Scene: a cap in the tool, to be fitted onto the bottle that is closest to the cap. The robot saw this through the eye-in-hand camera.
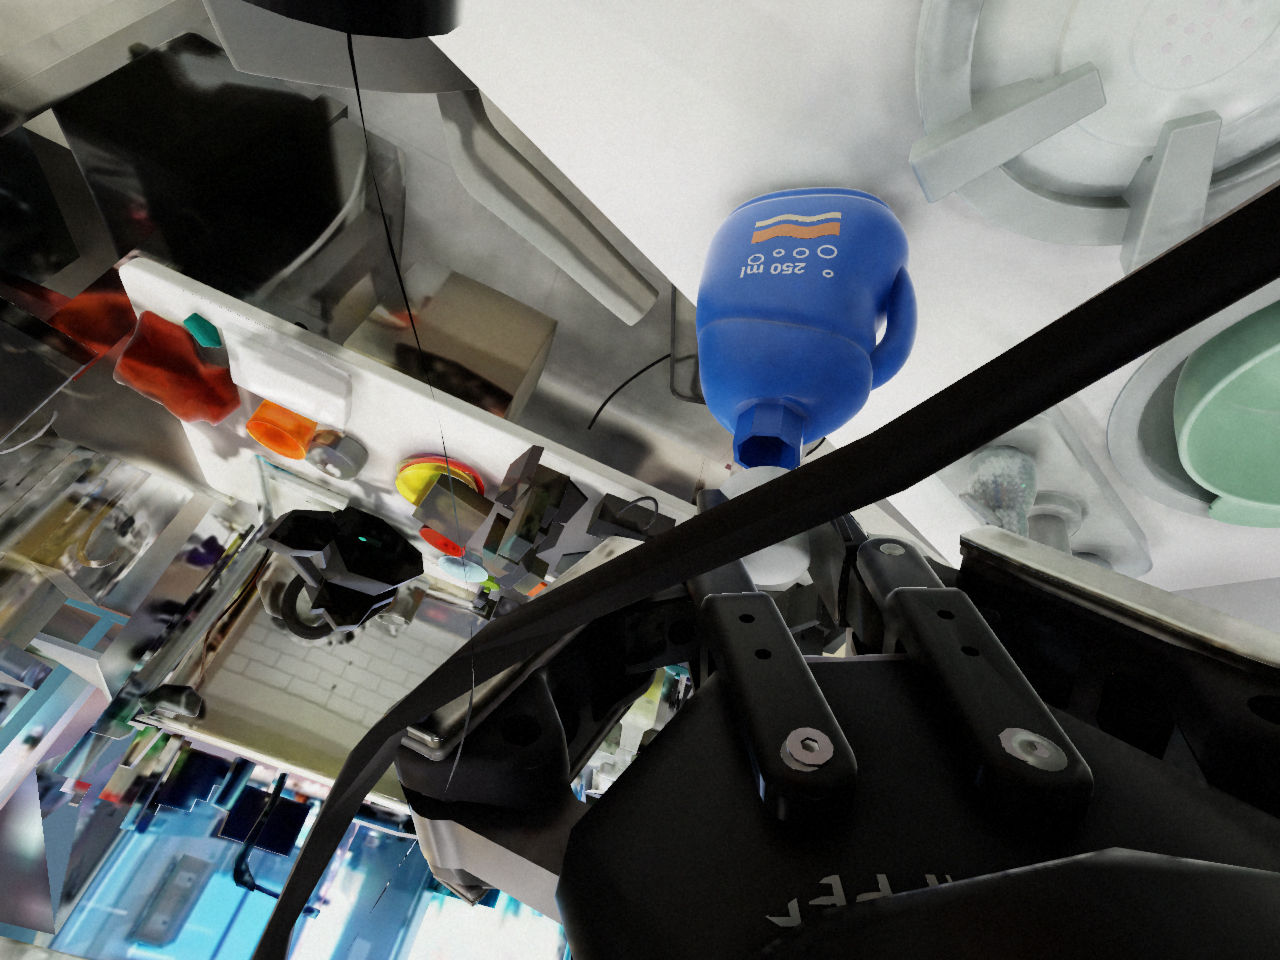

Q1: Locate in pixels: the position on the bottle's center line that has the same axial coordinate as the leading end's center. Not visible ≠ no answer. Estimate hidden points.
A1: (761, 485)
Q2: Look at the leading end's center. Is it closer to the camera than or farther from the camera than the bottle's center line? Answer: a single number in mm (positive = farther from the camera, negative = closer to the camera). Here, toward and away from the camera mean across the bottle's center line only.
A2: 4.1
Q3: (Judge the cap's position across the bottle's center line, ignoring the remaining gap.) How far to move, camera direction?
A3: 4.1 mm toward the camera.
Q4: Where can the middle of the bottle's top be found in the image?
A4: (766, 454)
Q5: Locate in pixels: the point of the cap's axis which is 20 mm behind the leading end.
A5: (771, 555)
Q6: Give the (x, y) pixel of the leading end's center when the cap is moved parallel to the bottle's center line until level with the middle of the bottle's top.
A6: (766, 464)
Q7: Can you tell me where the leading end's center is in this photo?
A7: (761, 495)
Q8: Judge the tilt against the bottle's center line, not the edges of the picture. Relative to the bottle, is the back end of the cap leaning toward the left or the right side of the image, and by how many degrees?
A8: Toward the right side, 14 degrees
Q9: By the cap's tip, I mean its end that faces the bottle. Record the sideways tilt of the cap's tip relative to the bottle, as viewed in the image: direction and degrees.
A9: Left, 14°
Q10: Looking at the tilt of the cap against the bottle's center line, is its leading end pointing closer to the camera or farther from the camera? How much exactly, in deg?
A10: farther, 4 deg
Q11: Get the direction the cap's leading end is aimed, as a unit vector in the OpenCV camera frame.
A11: [0.00, -0.76, 0.65]
